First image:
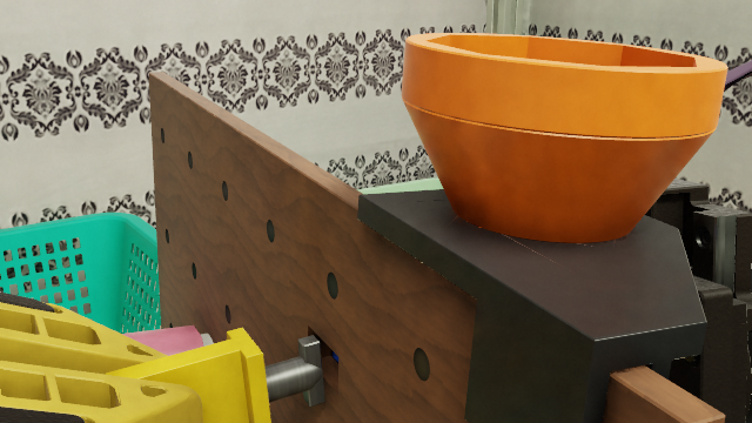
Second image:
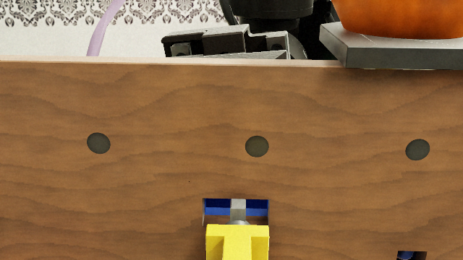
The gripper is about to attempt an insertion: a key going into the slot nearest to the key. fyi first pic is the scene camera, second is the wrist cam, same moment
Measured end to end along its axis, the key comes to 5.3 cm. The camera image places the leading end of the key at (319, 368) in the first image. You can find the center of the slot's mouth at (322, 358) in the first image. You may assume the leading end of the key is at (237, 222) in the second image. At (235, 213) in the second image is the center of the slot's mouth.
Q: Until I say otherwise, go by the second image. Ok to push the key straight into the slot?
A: No. Tilt the key's rear end 6° towards the camera, pivoting on its leading end. Shift the key 0.6 mm left and 2.1 mm towards the camera. Then guide it straight in.
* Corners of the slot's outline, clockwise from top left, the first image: (308, 325), (338, 357), (338, 393), (308, 359)
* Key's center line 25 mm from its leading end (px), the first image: (214, 400)
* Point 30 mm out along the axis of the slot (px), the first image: (194, 383)
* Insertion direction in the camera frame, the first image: [0.90, -0.11, 0.43]
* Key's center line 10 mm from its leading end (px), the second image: (237, 248)
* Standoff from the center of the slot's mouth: 1.0 mm
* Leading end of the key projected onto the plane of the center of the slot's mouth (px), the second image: (237, 220)
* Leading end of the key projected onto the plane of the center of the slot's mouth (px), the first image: (323, 367)
